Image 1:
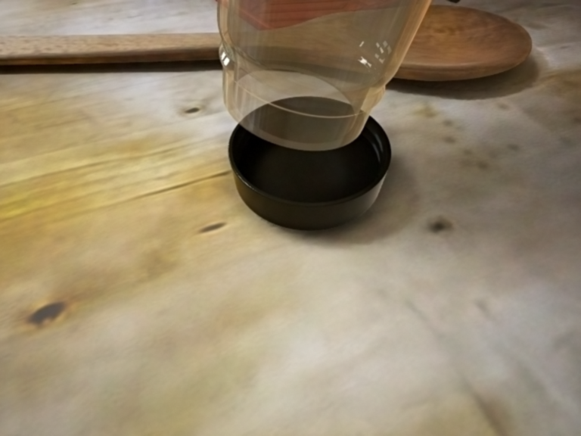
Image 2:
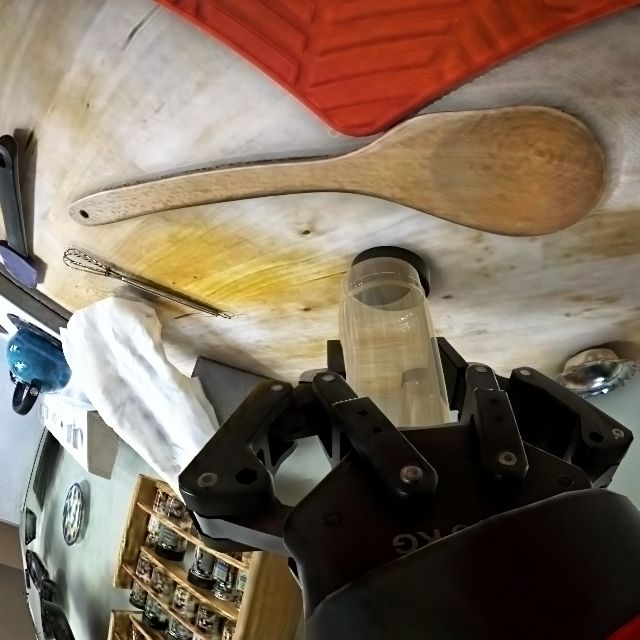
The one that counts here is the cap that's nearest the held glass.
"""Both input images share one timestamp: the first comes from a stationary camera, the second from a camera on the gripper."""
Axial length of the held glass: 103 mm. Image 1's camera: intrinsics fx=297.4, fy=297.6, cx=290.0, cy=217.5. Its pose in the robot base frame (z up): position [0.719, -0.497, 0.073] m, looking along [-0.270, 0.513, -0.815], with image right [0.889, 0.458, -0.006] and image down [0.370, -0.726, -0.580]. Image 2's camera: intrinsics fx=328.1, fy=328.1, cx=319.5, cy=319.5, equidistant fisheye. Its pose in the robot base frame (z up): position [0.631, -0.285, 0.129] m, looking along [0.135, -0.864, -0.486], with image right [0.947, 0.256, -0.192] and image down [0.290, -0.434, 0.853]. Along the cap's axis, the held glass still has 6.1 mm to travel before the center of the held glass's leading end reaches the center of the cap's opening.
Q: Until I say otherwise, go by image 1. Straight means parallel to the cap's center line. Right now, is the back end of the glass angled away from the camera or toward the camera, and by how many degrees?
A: Away from the camera, 2.3 degrees
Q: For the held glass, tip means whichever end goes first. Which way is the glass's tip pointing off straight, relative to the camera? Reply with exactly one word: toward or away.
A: toward
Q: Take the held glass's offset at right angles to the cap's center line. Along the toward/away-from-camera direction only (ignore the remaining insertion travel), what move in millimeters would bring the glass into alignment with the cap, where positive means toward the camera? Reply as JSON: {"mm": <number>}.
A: {"mm": 11.3}
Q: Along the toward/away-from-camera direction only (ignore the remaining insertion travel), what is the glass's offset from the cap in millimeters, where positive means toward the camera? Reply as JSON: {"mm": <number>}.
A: {"mm": -11.3}
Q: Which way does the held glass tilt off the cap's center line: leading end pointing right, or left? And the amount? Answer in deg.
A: Left, 11.9°
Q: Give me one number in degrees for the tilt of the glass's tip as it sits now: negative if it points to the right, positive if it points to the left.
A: +11.9°
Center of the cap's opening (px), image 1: (309, 142)
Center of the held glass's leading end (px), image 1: (295, 102)
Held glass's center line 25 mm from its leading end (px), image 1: (317, 11)
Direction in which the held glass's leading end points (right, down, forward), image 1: [-0.20, 0.59, 0.78]
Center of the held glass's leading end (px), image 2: (379, 284)
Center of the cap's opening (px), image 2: (388, 288)
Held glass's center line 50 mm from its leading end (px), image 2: (390, 366)
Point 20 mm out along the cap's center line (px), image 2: (385, 317)
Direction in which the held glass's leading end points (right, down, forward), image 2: [-0.01, -0.83, 0.56]
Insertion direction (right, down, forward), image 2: [0.19, -0.85, 0.49]
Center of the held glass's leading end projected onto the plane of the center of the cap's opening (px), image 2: (380, 276)
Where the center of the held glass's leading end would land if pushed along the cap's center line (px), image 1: (295, 119)
